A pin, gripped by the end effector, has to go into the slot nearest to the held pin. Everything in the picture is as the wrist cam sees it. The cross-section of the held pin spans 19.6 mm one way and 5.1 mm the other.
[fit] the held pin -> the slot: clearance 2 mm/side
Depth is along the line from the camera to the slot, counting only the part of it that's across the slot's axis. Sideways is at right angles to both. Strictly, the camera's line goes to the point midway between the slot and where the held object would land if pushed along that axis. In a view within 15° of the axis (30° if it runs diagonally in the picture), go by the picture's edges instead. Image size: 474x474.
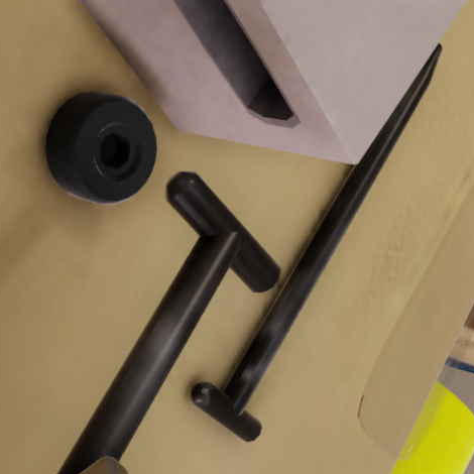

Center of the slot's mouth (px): (232, 52)
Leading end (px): (233, 219)
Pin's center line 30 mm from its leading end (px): (108, 432)
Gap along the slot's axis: 17.4 mm
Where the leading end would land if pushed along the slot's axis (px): (307, 115)
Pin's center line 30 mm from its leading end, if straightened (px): (86, 426)
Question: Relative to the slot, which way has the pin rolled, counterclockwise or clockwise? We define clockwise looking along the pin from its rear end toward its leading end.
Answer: Counterclockwise
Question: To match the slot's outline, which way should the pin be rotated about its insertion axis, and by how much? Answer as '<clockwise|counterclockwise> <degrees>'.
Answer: clockwise 10.2
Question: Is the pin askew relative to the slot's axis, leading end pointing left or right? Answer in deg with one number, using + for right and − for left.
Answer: -3.9
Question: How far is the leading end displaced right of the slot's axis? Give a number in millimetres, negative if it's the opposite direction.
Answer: 12.1
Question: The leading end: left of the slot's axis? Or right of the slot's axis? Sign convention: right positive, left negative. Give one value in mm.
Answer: 12.1
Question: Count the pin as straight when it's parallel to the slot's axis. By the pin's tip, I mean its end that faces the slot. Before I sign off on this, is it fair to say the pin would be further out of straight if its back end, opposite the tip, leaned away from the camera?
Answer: No
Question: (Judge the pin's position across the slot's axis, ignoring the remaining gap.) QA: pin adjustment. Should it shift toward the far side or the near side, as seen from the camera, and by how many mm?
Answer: Near side, 0.8 mm
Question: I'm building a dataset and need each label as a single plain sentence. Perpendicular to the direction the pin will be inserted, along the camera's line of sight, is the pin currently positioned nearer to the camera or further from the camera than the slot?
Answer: It is positioned further from the camera.
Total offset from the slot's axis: 12.1 mm
